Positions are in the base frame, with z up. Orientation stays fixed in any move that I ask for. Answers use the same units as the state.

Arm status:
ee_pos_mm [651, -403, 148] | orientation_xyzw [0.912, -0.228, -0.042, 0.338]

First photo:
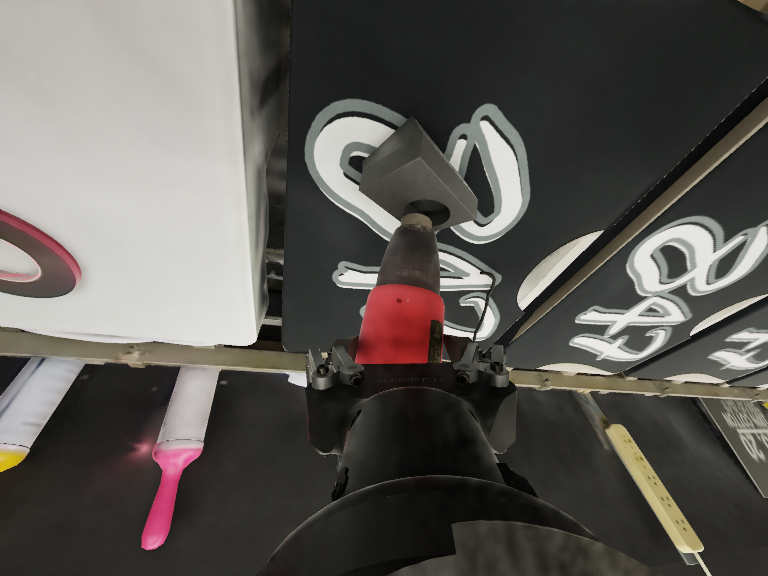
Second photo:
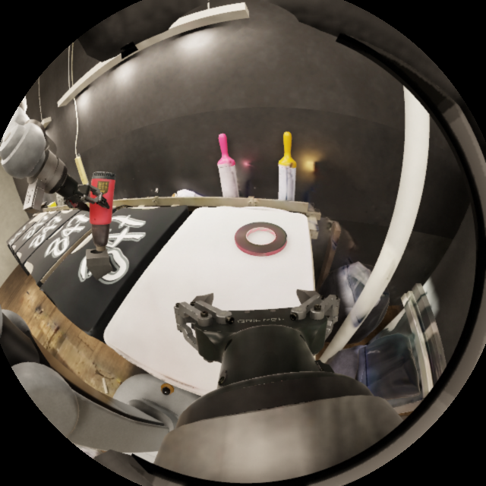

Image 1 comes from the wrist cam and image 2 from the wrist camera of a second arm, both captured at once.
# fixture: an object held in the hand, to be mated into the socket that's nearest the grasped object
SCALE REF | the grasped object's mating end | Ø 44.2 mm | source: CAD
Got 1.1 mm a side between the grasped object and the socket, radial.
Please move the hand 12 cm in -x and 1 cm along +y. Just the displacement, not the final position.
[-120, 10, 0]
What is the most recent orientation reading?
[0.912, -0.228, -0.042, 0.338]
